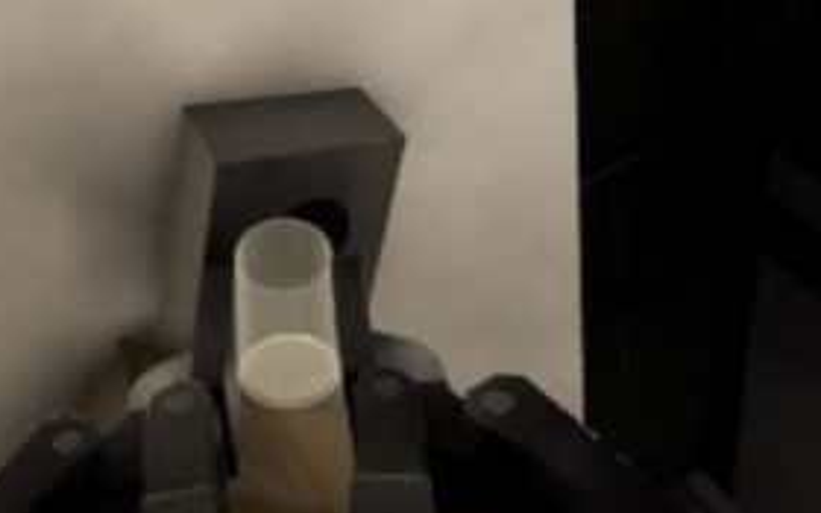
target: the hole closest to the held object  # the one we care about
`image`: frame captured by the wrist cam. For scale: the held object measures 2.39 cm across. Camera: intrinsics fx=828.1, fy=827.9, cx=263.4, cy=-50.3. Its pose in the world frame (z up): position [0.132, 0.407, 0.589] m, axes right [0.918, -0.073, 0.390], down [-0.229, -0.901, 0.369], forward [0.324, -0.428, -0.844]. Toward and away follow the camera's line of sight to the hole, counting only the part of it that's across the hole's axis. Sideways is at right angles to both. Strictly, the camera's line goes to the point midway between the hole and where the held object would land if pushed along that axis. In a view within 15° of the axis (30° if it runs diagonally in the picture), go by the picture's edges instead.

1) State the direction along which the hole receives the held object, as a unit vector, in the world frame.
[0.00, 0.00, -1.00]
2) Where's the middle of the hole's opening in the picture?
(307, 238)
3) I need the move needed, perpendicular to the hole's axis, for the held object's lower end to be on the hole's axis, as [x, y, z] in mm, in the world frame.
[8.6, -2.6, 0.0]
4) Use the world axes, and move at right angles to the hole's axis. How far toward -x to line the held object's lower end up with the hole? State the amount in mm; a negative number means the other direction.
-8.6
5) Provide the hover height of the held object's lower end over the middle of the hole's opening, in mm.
4.8 mm
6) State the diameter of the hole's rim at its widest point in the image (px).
98 px
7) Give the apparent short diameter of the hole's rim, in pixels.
66 px
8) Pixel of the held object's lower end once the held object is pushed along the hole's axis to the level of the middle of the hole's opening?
(275, 243)
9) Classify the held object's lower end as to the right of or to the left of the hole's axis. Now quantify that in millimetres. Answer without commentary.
Left, 7.2 mm
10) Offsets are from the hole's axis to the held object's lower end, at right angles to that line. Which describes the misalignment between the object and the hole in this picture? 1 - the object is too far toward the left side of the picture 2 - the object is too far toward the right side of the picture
1
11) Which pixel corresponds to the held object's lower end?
(283, 256)
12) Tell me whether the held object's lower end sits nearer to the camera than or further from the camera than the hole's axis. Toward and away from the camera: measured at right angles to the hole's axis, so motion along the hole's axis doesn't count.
Nearer
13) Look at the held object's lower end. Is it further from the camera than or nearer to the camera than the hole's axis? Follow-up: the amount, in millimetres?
Nearer, 5.4 mm
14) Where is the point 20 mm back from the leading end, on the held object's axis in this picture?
(286, 322)
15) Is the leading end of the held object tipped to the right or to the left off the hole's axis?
Right
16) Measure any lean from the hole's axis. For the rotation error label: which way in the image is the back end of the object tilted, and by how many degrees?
Left, 20°
